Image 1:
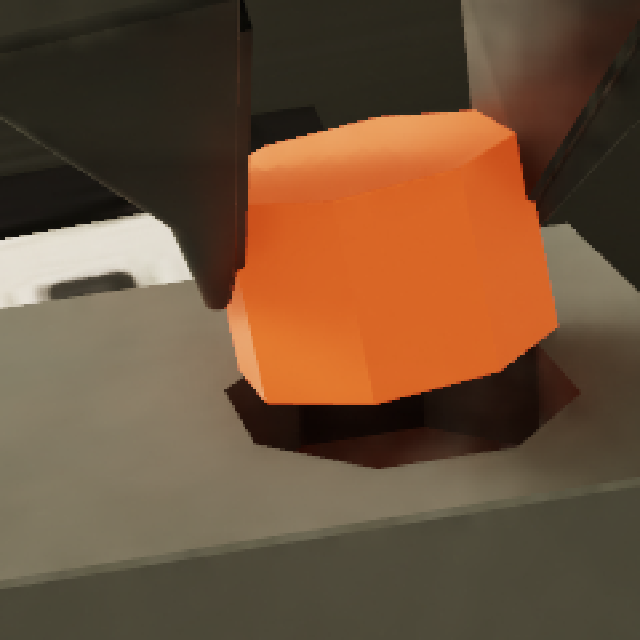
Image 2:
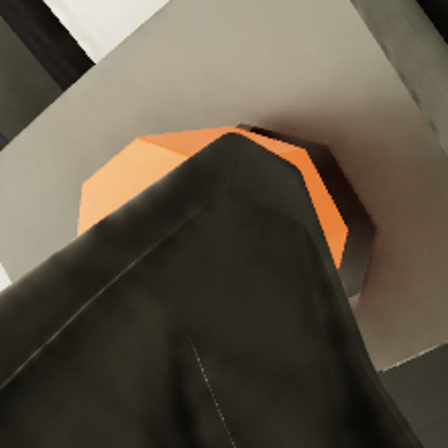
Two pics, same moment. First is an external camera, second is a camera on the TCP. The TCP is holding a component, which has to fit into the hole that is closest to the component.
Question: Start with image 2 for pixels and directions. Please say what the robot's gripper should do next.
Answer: Swing the component's back end 9.5° to the right and 2.7° toward the bottom of the picture, pivoting on its leading end. Move the component 1.4 mm toward the bottom of the picture. Then guide it straight in.
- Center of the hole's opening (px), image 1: (399, 391)
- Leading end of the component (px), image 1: (396, 350)
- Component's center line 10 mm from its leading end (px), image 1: (376, 253)
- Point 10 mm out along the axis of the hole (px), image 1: (394, 296)
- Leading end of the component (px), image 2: (249, 235)
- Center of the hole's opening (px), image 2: (263, 238)
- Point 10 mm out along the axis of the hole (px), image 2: (234, 258)
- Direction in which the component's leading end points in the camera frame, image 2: [0.55, -0.12, 0.83]
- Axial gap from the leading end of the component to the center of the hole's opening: 3.7 mm
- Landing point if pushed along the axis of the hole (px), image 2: (259, 229)
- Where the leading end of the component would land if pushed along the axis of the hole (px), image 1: (398, 385)
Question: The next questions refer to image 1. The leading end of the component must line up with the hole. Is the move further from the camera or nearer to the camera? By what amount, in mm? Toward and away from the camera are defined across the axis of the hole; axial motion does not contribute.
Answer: 1.5 mm nearer
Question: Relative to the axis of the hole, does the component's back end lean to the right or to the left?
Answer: Left
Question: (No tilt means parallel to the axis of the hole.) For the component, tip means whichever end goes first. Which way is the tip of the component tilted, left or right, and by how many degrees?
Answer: Right, 8.0 degrees
